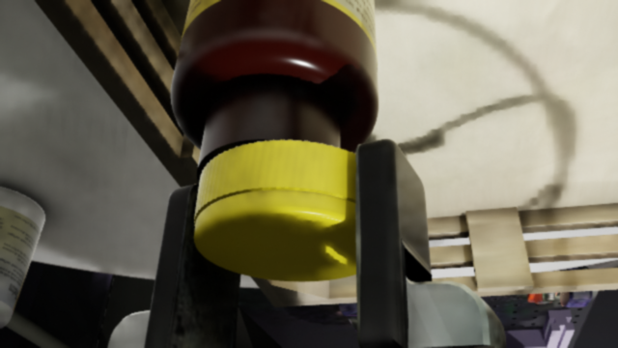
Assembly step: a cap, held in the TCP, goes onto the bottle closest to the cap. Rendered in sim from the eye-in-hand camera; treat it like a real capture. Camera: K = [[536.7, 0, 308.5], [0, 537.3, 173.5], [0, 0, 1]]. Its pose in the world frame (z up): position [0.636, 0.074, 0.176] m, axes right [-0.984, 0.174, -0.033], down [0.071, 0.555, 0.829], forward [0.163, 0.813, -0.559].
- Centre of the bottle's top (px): [268, 183]
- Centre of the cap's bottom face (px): [293, 189]
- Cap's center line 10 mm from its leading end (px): [291, 232]
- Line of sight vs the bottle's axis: 57.3°
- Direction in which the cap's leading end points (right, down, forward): [0.04, -0.87, 0.49]
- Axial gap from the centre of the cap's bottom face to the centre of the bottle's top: 3.3 mm
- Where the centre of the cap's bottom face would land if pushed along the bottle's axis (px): [294, 176]

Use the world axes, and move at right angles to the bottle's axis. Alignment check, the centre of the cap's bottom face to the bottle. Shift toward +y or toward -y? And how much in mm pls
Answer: +y, 1.8 mm

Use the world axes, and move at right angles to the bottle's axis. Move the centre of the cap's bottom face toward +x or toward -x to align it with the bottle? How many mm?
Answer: +x, 6.3 mm

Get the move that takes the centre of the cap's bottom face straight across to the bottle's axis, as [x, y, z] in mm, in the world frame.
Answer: [6.3, 1.8, 0.0]

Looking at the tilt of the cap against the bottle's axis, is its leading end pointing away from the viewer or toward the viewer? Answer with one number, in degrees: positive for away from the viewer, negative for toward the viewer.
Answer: -4.6

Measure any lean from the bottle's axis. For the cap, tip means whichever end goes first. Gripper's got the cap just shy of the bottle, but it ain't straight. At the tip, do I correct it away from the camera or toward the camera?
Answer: Away

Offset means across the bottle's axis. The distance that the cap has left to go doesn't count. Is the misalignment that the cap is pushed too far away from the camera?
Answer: No

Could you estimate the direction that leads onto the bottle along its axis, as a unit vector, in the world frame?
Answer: [0.00, 0.00, -1.00]

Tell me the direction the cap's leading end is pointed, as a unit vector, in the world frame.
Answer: [-0.02, -0.08, -1.00]

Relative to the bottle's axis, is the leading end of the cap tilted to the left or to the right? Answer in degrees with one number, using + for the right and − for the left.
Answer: -0.1
